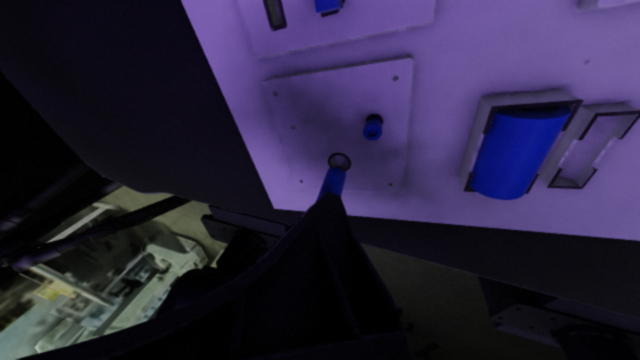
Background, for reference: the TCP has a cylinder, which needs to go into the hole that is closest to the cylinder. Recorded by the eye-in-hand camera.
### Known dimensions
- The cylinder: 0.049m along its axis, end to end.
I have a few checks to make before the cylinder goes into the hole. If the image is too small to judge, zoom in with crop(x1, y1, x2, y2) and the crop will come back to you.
crop(290, 120, 390, 220)
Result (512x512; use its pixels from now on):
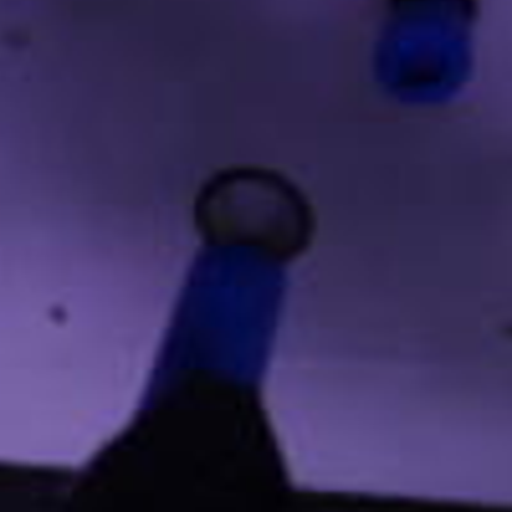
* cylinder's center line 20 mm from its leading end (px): (211, 362)
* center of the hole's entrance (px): (252, 220)
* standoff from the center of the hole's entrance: 24 mm
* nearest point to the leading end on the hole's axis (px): (223, 302)
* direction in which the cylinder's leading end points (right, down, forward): [0.25, -0.63, 0.74]
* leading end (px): (238, 278)
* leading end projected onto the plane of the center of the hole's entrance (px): (266, 197)
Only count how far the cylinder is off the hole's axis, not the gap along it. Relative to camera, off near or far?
Near
